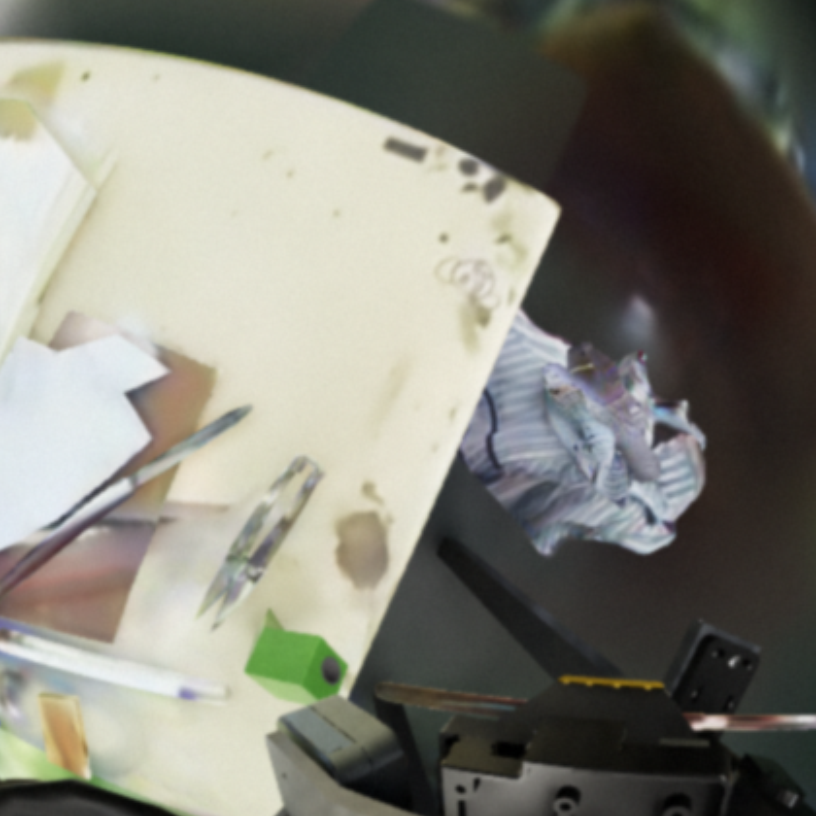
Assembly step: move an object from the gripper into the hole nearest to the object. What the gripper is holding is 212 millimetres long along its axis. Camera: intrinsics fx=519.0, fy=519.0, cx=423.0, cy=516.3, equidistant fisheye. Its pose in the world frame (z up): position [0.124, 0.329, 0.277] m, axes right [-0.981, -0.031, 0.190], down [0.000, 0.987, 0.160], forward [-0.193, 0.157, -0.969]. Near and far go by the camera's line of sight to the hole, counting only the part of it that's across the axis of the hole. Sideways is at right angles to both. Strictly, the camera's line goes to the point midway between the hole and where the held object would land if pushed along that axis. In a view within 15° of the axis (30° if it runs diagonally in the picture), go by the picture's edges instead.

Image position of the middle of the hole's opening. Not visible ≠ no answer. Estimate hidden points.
[331, 671]
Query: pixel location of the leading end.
[379, 690]
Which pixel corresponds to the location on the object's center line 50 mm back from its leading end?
[484, 706]
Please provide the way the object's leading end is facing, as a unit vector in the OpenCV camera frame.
[-0.91, 0.00, 0.42]
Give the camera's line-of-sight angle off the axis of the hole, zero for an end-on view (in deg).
56.8°
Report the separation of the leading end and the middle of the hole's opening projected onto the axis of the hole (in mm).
28.4 mm
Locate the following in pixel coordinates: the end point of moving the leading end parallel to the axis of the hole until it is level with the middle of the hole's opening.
[327, 681]
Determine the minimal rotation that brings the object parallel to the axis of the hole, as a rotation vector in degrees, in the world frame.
[0, -1, 0]
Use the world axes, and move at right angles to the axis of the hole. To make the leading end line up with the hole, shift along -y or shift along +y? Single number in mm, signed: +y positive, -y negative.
-3.6
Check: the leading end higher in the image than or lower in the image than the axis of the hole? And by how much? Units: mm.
Lower, 5.2 mm
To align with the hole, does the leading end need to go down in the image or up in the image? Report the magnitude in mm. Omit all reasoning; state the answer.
Up, 5.2 mm
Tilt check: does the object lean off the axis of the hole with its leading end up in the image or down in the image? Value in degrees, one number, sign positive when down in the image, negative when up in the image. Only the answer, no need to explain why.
-0.2
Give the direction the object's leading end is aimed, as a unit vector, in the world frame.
[0.81, 0.10, -0.58]
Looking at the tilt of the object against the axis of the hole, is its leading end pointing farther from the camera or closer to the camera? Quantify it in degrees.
Farther, 0.6°
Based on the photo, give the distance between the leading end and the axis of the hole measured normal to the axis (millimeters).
5.5 mm
